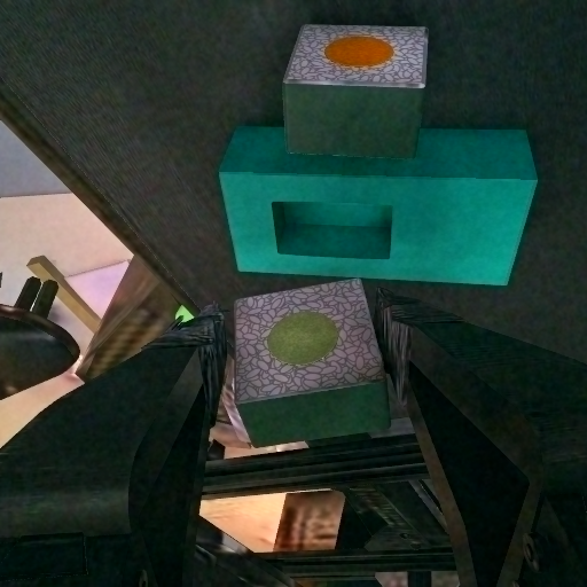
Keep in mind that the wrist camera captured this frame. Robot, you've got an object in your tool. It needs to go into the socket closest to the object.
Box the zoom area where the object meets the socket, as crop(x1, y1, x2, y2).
crop(150, 160, 450, 460)
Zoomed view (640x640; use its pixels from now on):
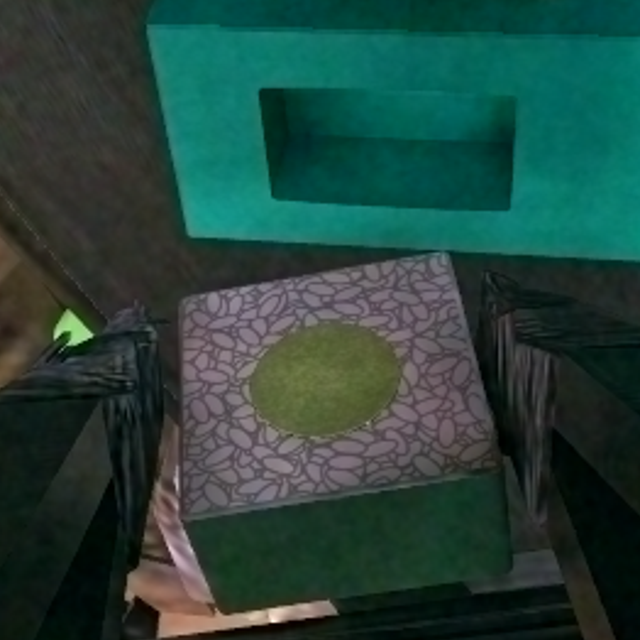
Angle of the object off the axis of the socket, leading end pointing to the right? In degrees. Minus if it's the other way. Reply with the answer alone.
-12
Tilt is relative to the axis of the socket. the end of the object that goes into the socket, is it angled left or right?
left
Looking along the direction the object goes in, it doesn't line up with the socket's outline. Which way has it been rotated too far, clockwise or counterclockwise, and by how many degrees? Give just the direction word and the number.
counterclockwise 6
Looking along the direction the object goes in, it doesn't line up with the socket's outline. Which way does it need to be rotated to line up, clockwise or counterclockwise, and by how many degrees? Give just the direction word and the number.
clockwise 6
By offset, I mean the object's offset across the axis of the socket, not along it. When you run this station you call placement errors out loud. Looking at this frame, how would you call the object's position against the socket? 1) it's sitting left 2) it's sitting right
1
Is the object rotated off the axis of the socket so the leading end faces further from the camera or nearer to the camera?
Further
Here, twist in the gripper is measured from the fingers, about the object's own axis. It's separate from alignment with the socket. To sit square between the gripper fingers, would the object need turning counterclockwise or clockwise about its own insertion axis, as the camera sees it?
Clockwise
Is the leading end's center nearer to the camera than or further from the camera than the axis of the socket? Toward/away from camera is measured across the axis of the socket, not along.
Further
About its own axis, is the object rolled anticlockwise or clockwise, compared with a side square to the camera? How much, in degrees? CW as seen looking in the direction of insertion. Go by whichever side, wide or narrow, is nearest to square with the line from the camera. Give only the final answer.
5° anticlockwise
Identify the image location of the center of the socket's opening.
(387, 151)
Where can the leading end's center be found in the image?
(324, 324)
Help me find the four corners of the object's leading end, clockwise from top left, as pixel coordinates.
(178, 294), (448, 246), (461, 352), (212, 394)
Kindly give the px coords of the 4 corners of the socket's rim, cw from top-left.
(257, 85), (518, 94), (510, 213), (272, 201)
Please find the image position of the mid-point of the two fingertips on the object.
(323, 317)
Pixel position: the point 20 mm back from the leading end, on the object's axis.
(337, 436)
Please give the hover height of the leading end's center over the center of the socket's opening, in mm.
34.6
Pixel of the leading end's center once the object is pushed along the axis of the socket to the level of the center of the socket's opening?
(354, 160)
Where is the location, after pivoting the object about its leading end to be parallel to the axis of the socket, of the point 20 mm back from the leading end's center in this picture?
(303, 441)
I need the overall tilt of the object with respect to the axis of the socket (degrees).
13
